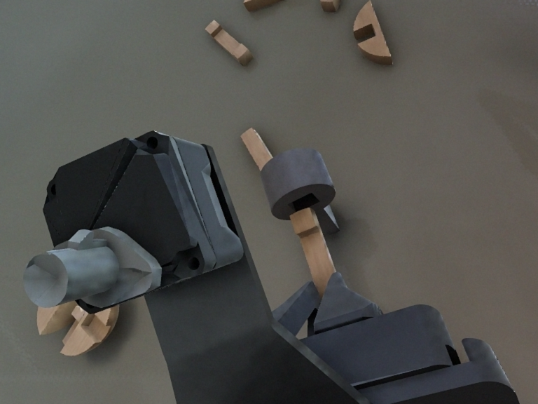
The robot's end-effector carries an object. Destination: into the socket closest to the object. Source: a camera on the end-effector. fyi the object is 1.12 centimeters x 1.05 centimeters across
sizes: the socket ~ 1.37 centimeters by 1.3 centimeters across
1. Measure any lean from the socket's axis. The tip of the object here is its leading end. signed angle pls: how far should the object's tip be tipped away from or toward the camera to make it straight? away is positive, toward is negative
+7°
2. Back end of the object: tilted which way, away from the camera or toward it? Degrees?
Away from the camera, 7°
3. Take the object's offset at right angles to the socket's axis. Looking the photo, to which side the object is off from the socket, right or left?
Left
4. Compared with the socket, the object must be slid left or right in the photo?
Right
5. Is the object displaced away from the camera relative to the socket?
Yes
